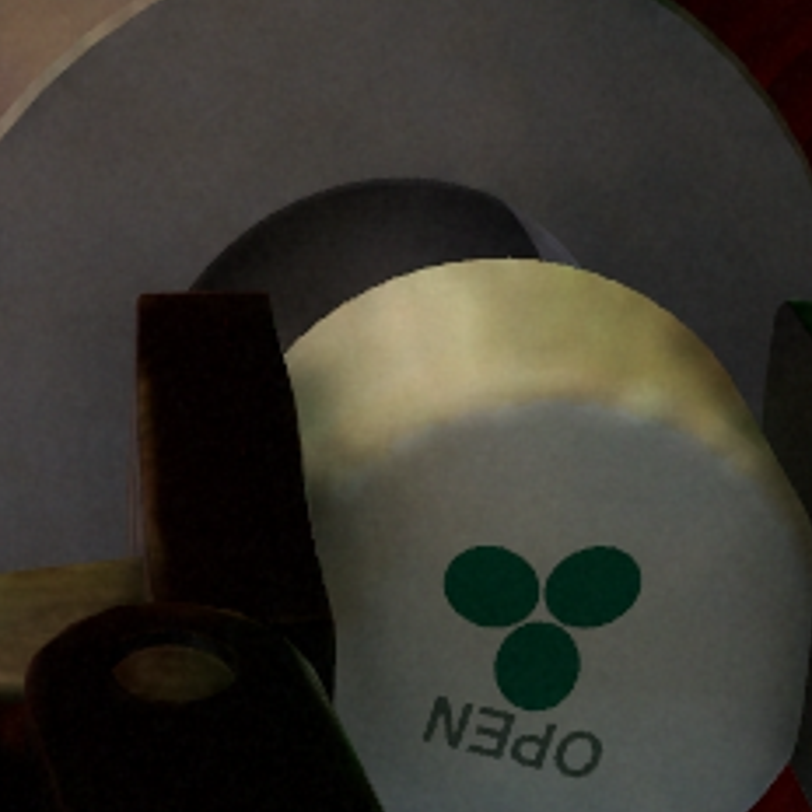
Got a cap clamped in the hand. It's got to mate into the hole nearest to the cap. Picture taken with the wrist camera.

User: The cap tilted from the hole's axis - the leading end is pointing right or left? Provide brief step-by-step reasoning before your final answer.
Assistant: Leading end at [486, 507]
10 mm back along its center line: [515, 587]
If it were straight, that would be at [552, 572]
The difference has a component of 34.3 px left
At about 18.28 px/mm, that's 34.3 / 18.28 = 1.9 mm
Its tail end leans asin(1.9 / 10) = 11° that way, so its leading end points right
So: Right
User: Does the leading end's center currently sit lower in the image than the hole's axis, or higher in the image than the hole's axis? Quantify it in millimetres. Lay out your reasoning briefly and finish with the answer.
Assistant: Leading end at [486, 507], hole at [382, 420]
Gap along the axis ≈ 22.7 mm
Pushed straight in, it lands at [361, 381]
Its miss has a component of 41.0 px toward the top of the picture
Scale that way ≈ 15.42 px/mm
Offset = 41.0 / 15.42 = 2.7 mm
So: Higher, 2.7 mm
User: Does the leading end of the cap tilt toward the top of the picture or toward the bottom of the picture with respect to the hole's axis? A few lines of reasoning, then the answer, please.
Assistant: Leading end at [486, 507]
10 mm back along its center line: [515, 587]
If it were straight, that would be at [552, 572]
The difference has a component of 13.1 px toward the bottom of the picture
At about 18.08 px/mm, that's 13.1 / 18.08 = 0.7 mm
Its tail end leans asin(0.7 / 10) = 4° that way, so its leading end points toward the top of the picture
So: Up
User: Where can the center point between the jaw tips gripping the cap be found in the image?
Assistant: [506, 473]
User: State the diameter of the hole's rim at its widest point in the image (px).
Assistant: 501 px
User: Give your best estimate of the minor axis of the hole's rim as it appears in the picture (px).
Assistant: 454 px
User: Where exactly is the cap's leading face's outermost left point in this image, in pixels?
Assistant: [214, 504]
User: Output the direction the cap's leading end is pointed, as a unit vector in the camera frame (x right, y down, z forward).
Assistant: [-0.01, -0.30, 0.95]
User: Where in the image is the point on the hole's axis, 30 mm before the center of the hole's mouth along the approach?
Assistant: [557, 599]
